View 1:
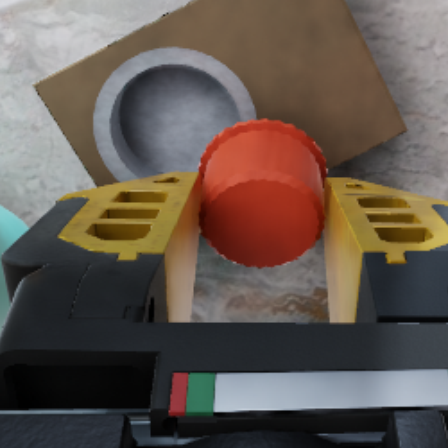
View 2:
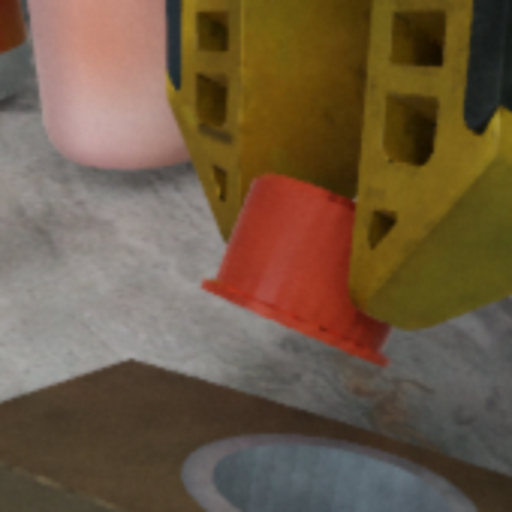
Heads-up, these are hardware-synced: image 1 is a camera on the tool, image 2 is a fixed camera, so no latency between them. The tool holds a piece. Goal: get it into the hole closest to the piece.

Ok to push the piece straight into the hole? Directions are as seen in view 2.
Not yet. Swing the piece's rear end 14 degrees left and 12 degrees towards the camera, pivoting on its leading end. Shift the piece 10.0 mm right and 23.0 mm towards the camera. Then guide it straight in.
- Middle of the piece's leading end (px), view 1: (263, 173)
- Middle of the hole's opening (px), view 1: (176, 128)
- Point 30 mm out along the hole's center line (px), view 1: (160, 158)
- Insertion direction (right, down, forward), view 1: [-0.08, -0.28, 0.96]
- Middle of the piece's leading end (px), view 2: (294, 327)
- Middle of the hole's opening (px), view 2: (333, 490)
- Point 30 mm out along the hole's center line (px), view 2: (369, 287)
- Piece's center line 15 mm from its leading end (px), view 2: (329, 241)
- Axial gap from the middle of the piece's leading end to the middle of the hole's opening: 17.3 mm
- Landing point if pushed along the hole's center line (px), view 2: (278, 427)
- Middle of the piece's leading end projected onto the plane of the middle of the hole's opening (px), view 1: (264, 154)
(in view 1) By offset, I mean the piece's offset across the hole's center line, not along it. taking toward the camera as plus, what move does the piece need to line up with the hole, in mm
+0.8 mm
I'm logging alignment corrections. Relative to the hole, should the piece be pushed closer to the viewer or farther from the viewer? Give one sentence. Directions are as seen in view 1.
It should be pushed closer to the viewer.
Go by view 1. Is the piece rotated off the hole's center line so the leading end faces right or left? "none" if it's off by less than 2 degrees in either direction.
Left
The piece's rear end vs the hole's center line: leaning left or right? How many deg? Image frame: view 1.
5 degrees right
